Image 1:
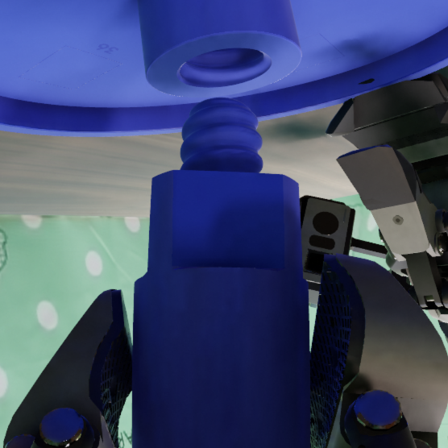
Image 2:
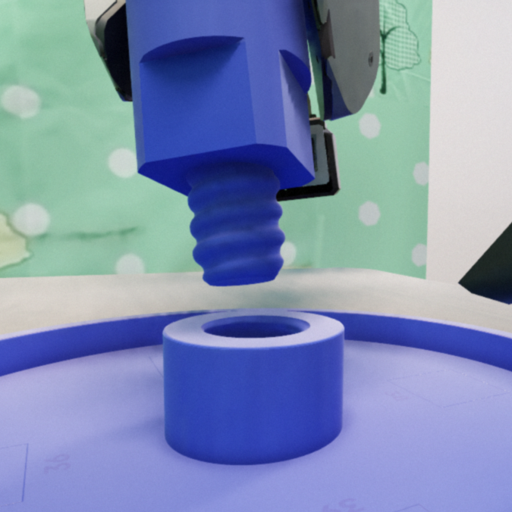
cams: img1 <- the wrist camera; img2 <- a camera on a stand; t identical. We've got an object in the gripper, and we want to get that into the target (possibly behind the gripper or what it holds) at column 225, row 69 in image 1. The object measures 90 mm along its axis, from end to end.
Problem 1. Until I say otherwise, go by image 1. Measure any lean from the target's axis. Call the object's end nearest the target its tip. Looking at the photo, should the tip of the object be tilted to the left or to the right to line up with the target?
To the left.

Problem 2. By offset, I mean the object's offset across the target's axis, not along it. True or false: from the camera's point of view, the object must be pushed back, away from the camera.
False

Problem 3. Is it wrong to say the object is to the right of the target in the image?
Yes

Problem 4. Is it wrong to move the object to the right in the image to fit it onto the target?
No

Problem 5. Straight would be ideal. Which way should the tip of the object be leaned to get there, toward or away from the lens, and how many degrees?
Toward the lens, 12.3°

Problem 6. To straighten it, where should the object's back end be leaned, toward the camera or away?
It should be leaned away from the camera.

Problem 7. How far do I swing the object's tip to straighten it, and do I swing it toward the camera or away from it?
12.3°, toward the camera
